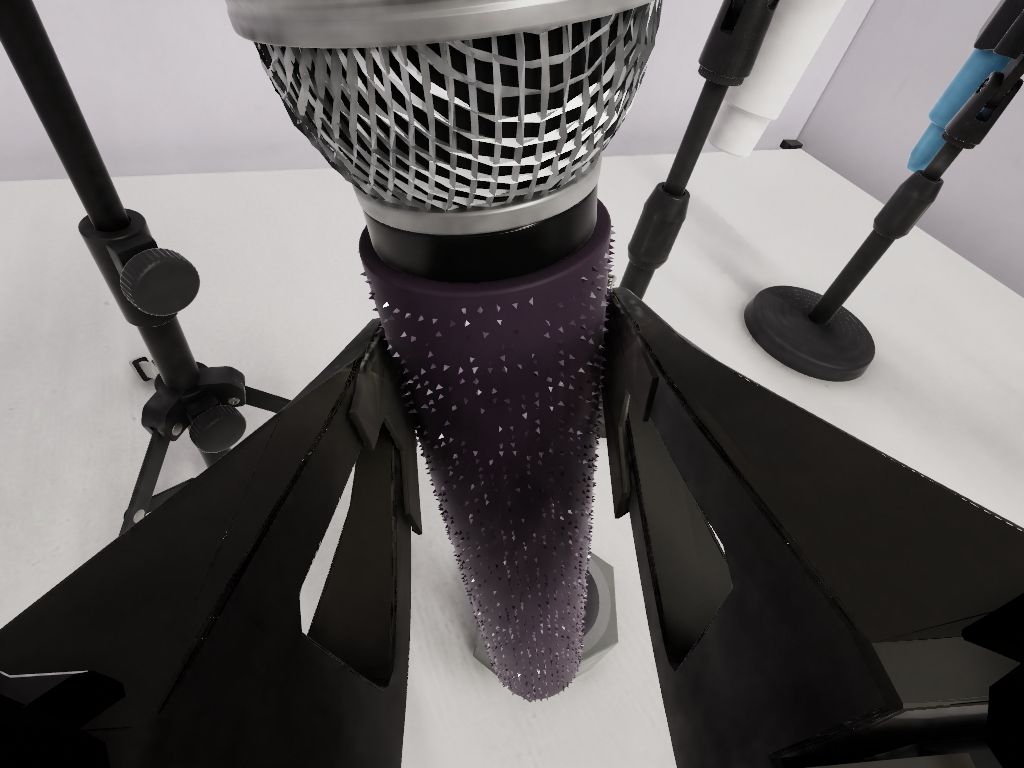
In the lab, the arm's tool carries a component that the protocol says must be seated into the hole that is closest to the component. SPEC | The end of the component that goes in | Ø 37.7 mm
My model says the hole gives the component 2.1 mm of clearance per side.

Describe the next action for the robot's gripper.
Tilt the component's upper end 13.7 degrees right and 4.6 degrees down in the image, pivoting on its lower end. Shift the component 10.3 mm right and 25.6 mm up in the image. Then push it straight in.

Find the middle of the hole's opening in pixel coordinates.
[553, 594]

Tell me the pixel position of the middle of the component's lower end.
[535, 650]

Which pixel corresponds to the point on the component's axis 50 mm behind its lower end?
[528, 594]

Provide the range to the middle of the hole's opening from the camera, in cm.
25.0 cm

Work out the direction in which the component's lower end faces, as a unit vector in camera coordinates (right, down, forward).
[0.08, 0.72, 0.69]

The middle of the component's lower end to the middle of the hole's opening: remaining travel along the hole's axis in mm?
8.0 mm

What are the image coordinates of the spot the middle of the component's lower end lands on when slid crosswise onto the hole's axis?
[557, 587]

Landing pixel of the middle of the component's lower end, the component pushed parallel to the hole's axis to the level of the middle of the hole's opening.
[531, 656]
